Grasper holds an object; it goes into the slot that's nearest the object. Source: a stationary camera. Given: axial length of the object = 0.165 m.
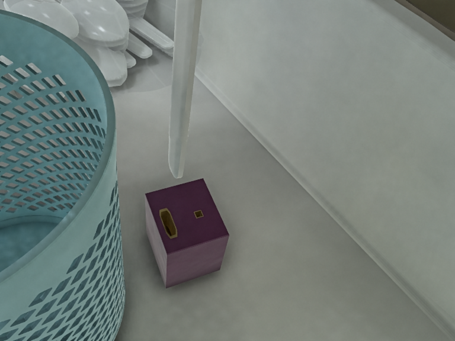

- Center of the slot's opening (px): (168, 223)
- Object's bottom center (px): (174, 173)
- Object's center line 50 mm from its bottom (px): (187, 27)
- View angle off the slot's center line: 30°
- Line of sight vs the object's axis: 50°
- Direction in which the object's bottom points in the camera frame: [-0.14, 0.76, 0.63]
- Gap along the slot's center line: 35.1 mm
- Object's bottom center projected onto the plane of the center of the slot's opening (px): (172, 225)
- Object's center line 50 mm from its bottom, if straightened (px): (180, 51)

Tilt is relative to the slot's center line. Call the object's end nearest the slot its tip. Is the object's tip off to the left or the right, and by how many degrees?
The left, 2°

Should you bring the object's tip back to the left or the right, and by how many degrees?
The right, 2°

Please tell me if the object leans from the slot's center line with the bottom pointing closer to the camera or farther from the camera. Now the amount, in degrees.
Closer, 13°

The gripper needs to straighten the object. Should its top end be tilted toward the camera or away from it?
toward

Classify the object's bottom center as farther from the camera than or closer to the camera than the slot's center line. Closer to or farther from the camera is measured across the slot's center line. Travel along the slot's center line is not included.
Closer
